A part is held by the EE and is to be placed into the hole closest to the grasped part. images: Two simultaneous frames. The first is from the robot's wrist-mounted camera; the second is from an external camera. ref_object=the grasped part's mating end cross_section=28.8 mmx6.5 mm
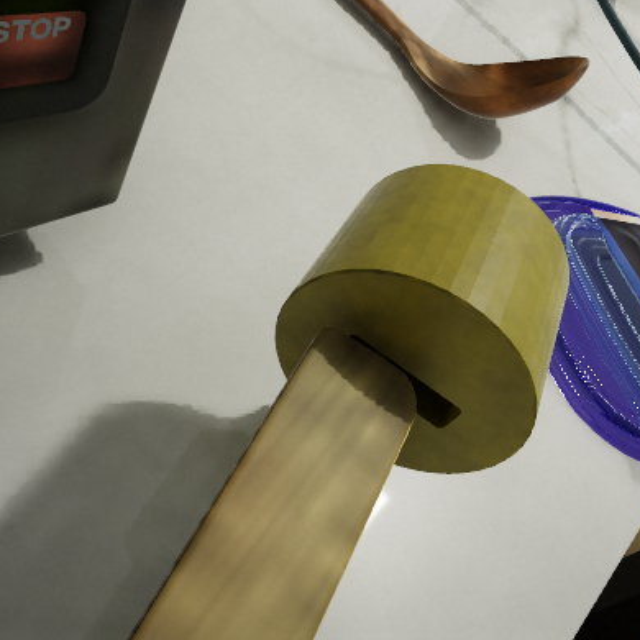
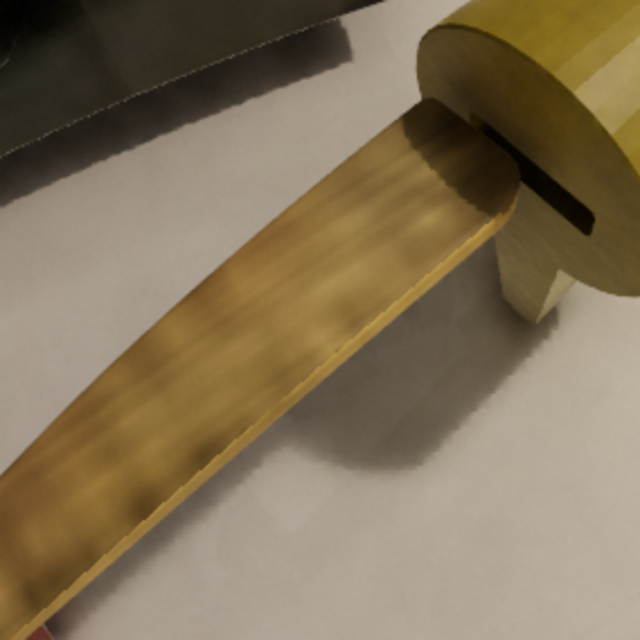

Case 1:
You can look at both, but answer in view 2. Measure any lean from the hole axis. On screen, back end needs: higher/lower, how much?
Lower, 3°

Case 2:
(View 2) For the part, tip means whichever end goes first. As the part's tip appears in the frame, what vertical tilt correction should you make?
Tip tilted up

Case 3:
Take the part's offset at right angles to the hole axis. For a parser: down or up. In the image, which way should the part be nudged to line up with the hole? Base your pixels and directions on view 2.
down

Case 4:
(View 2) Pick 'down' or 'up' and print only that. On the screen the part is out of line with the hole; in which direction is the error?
up

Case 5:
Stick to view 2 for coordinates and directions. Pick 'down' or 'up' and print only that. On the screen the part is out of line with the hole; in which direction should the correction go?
down

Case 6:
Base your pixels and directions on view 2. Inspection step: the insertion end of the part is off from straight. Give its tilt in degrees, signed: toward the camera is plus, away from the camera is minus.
-2°

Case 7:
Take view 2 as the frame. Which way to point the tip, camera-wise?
Toward the camera.
